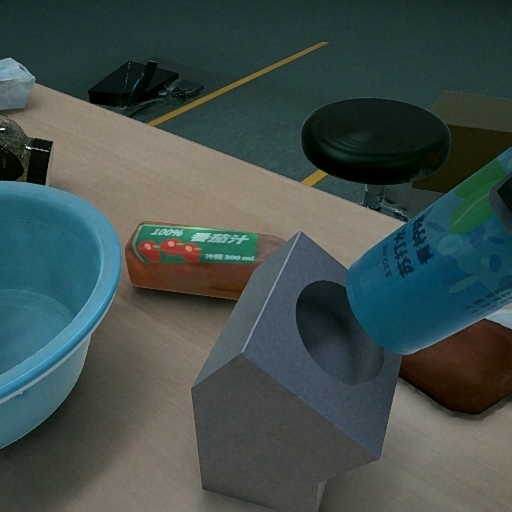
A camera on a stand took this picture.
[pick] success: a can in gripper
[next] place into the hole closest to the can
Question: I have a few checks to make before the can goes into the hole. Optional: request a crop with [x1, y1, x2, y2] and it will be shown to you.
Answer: [222, 160, 512, 450]
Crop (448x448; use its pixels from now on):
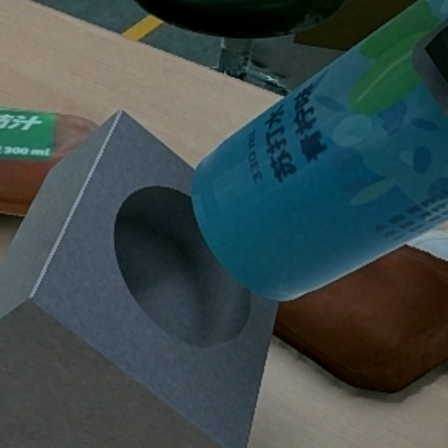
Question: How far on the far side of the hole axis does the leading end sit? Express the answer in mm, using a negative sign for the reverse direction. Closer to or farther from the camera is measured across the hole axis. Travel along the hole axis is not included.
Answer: 9
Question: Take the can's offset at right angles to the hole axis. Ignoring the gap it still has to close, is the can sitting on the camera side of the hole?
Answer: No
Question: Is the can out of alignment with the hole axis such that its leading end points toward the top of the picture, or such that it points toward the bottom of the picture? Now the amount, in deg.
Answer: 0 deg
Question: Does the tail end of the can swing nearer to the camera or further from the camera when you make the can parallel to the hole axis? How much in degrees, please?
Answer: 0 deg
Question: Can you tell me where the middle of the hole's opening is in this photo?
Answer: (184, 263)
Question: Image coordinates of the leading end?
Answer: (254, 223)
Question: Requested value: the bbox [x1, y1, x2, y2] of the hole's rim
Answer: [114, 185, 251, 347]
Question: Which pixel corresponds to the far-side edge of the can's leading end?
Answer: (293, 198)
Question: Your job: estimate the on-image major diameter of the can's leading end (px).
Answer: 168
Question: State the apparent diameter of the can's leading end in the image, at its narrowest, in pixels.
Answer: 97
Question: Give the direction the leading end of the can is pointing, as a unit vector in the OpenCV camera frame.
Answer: [-0.55, 0.48, 0.68]
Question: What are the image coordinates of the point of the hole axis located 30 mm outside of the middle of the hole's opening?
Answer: (249, 222)
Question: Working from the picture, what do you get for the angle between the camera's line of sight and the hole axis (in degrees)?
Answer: 49
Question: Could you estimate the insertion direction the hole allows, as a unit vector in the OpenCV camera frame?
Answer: [-0.55, 0.49, 0.68]
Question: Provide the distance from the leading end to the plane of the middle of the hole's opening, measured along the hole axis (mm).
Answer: 25
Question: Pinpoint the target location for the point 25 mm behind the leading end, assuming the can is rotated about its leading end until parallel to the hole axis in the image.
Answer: (314, 185)
